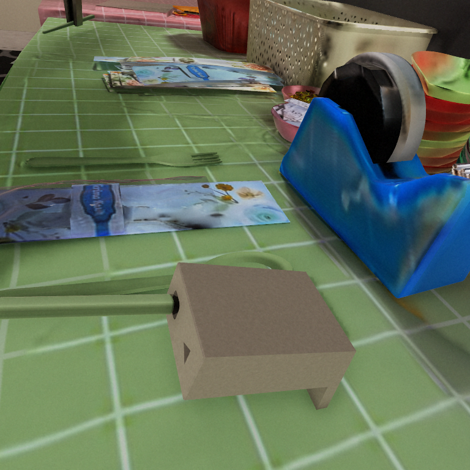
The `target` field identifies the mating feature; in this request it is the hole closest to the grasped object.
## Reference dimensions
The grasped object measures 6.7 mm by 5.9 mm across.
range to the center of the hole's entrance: 14.6 cm
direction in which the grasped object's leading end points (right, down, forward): [0.91, 0.05, 0.41]
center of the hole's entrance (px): [175, 304]
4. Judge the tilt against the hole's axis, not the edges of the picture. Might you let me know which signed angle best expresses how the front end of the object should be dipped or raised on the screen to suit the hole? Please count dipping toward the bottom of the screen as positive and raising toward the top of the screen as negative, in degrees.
+3°
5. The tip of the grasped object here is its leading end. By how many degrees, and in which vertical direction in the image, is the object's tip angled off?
3° up
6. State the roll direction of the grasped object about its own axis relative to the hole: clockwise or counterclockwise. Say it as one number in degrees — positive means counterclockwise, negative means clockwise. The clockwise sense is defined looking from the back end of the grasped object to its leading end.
13
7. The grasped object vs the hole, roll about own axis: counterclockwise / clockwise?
counterclockwise
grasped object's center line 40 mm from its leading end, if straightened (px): [54, 301]
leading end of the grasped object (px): [172, 304]
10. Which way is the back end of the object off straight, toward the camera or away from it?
Away from the camera, by 2°.
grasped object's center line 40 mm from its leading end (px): [53, 306]
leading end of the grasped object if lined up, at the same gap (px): [171, 304]
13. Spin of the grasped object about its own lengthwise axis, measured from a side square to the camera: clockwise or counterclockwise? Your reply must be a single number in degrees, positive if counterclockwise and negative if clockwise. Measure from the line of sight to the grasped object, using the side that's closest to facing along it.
-34
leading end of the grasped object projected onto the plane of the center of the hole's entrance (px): [175, 304]
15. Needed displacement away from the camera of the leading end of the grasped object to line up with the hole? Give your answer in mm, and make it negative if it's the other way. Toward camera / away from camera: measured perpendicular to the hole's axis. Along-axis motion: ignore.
0.1
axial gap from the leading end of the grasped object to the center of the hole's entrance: 1.2 mm
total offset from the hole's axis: 0.3 mm
